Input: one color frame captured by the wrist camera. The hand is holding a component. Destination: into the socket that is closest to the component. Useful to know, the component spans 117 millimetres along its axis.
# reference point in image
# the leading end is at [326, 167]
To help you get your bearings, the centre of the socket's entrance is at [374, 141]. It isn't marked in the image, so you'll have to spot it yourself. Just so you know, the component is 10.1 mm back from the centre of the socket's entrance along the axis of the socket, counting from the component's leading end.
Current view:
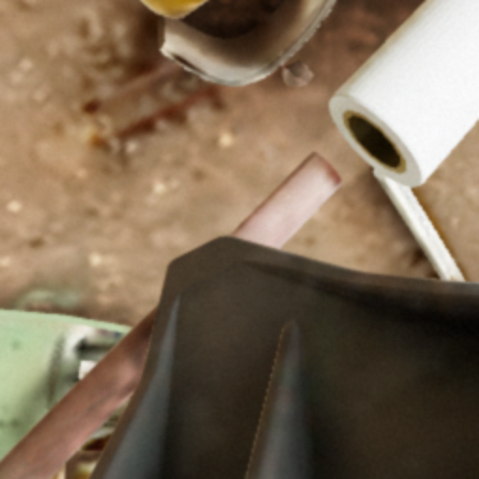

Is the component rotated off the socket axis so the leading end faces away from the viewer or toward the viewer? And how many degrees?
3° toward
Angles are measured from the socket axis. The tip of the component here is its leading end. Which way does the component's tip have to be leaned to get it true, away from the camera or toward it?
Away
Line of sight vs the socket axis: 70°
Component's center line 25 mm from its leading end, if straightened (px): [230, 270]
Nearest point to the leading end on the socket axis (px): [338, 180]
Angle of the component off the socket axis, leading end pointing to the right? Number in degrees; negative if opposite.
+1
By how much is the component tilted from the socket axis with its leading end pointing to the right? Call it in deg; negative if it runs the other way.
+1
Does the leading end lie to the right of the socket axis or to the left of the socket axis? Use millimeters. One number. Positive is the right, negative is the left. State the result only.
-3.1
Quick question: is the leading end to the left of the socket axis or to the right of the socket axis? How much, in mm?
3.1 mm left
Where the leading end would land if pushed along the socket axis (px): [362, 129]
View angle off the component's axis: 76°
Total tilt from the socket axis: 3°
